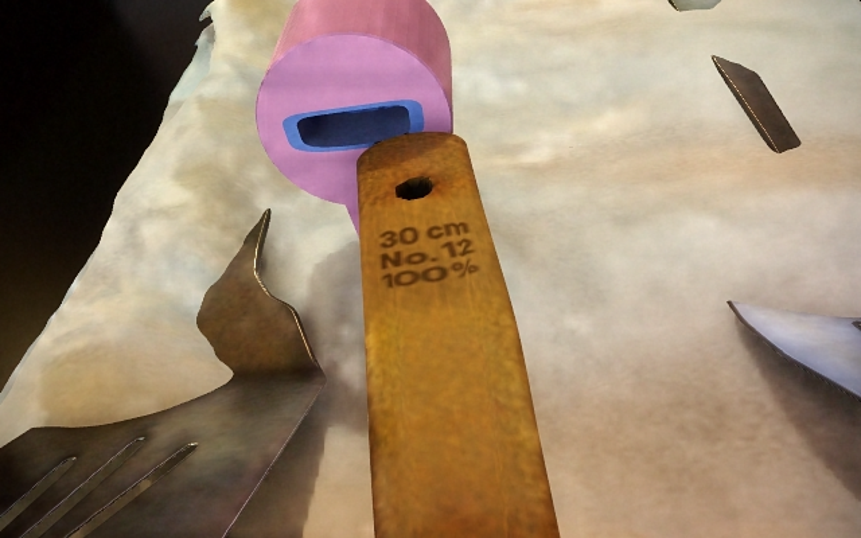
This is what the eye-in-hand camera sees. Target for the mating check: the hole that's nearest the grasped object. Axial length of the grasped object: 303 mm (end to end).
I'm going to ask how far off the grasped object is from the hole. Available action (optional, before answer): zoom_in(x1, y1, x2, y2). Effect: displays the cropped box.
zoom_in(210, 10, 690, 490)
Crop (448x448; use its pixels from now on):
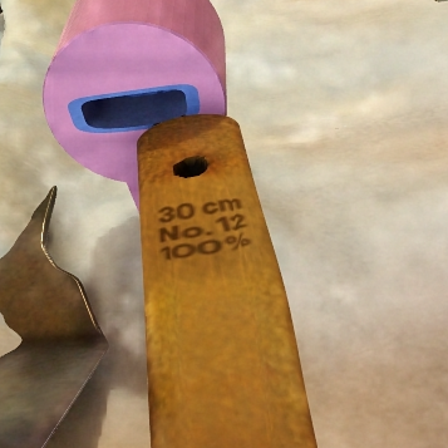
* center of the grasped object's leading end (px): [187, 128]
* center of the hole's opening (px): [134, 110]
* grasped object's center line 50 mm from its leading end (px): [211, 282]
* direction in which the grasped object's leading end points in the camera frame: [-0.10, -0.63, 0.77]
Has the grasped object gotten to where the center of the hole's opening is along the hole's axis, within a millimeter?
yes
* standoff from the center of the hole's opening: 0.7 mm
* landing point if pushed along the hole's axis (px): [187, 127]
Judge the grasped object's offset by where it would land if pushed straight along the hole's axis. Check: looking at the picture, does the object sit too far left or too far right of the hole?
Too far right
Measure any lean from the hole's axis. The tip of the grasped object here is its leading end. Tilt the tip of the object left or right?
Right
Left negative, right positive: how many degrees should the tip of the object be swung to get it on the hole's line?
5.9°
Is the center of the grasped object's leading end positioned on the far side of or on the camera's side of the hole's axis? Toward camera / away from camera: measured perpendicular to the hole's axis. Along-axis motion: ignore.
far side
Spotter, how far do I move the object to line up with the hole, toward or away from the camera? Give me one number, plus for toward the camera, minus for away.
+2.5 mm
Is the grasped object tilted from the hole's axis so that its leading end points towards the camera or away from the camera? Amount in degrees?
away, 3.2°
